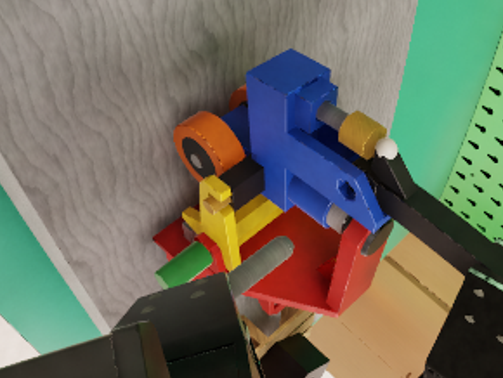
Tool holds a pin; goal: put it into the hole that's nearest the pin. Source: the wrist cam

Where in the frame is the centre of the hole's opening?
(346, 190)
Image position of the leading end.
(287, 243)
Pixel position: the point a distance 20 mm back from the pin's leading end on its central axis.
(244, 276)
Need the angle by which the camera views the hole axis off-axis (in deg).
55.9°
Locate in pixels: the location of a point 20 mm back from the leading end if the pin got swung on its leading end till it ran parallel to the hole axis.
(243, 277)
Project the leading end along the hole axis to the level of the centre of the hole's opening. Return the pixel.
(358, 188)
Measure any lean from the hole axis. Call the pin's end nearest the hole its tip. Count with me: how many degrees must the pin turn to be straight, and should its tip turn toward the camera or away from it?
4.7 degrees, toward the camera.
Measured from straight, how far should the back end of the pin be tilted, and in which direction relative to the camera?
4.7°, away from the camera
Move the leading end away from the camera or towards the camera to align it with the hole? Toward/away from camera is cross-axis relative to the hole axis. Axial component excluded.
away
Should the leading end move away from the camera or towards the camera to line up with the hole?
away
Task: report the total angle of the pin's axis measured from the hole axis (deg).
4.7°
